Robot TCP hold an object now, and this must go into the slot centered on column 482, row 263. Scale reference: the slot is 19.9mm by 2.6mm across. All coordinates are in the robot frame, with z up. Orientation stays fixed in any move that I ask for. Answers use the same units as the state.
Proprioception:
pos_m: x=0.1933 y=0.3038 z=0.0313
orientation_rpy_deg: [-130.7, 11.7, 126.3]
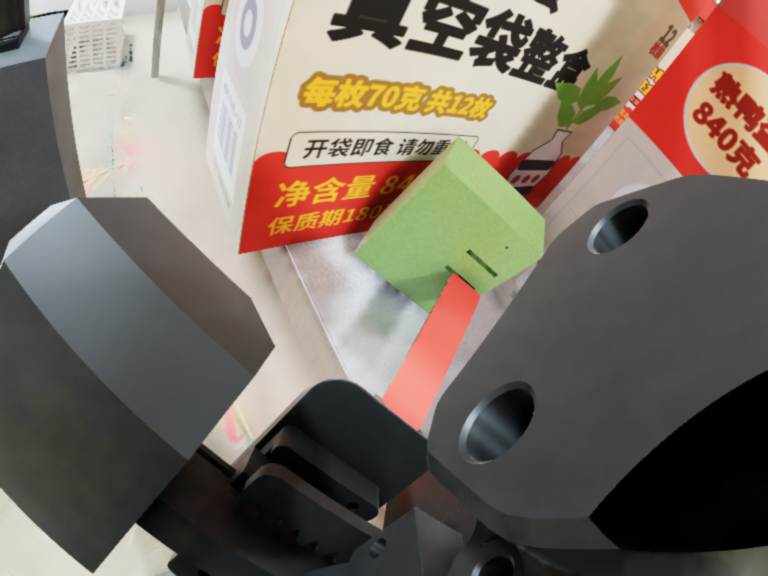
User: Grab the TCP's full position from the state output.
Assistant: x=0.1933 y=0.3038 z=0.0313
